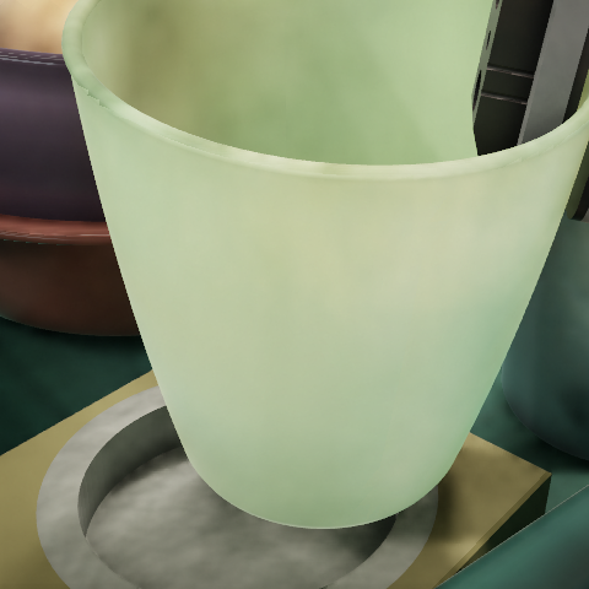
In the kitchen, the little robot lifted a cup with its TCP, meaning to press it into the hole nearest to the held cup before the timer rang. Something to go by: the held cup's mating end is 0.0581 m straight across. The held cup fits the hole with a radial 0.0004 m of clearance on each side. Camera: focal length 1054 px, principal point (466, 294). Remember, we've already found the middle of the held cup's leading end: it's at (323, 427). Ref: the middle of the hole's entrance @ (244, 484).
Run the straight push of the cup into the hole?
No. Tilt the cup's top 6.1° away from the viewer, pivoting on its leading end. Move the cup 14.7 mm to the left and 10.9 mm toward the viewer. Then slide it straight in.
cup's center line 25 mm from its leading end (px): (328, 328)
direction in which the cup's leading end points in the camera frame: [-0.12, 0.79, 0.60]
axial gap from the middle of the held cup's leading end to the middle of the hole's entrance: 4.7 mm
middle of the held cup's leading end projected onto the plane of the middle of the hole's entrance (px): (322, 445)
